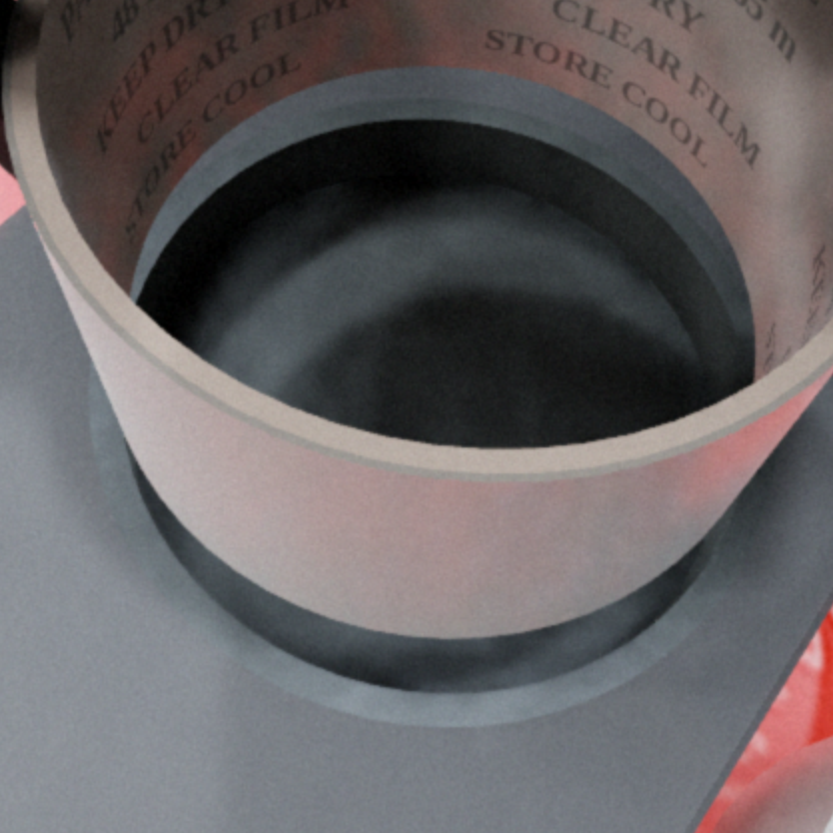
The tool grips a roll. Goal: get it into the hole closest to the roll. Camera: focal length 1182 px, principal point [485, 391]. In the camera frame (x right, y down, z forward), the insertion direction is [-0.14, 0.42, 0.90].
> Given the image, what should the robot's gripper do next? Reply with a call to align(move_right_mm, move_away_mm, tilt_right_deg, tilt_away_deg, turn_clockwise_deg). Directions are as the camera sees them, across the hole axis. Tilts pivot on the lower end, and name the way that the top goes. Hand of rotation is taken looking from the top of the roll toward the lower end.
align(1.7, -0.1, 3, -1, 0)
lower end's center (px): [449, 308]
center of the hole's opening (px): [446, 374]
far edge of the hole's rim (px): [506, 129]
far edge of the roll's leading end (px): [511, 60]
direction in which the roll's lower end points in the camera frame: [-0.10, 0.44, 0.89]
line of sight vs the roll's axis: 30.6 degrees
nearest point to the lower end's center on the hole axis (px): [462, 312]
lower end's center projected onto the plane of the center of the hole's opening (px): [434, 371]
